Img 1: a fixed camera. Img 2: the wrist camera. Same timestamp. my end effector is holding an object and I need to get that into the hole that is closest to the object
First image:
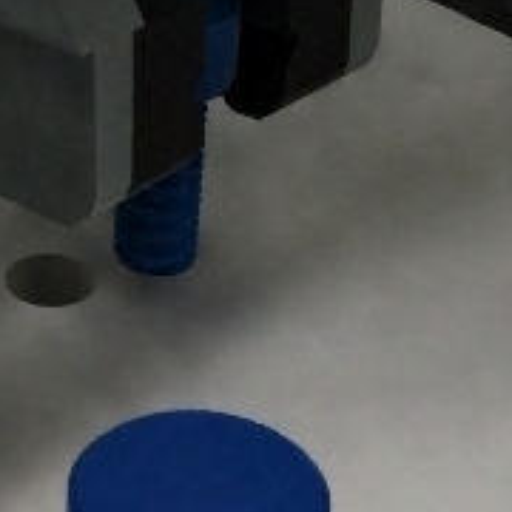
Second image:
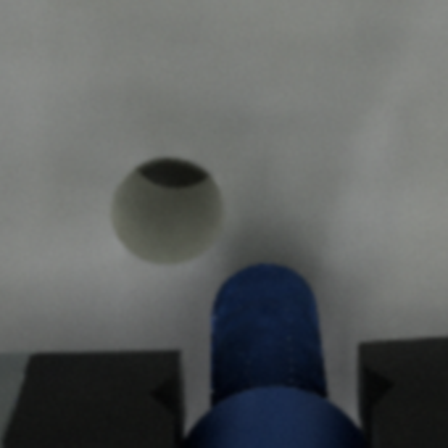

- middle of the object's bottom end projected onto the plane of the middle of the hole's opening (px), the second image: (263,288)
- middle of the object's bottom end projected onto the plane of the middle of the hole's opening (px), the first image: (153,277)
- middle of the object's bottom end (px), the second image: (264,308)
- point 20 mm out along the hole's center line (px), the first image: (55,101)
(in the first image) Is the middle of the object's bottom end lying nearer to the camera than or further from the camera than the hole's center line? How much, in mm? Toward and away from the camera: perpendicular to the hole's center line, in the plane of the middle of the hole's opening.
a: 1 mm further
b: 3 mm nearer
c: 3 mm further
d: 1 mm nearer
a
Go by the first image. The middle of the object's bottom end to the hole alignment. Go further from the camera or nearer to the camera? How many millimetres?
nearer, 1 mm
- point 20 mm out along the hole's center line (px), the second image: (152,358)
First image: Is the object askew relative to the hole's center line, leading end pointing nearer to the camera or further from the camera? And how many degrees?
nearer, 1°
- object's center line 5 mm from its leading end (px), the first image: (157,210)
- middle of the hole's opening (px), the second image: (168,212)
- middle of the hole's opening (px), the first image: (50,278)
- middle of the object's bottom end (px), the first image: (154,253)
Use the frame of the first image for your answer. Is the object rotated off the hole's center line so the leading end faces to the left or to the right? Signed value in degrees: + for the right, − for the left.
0
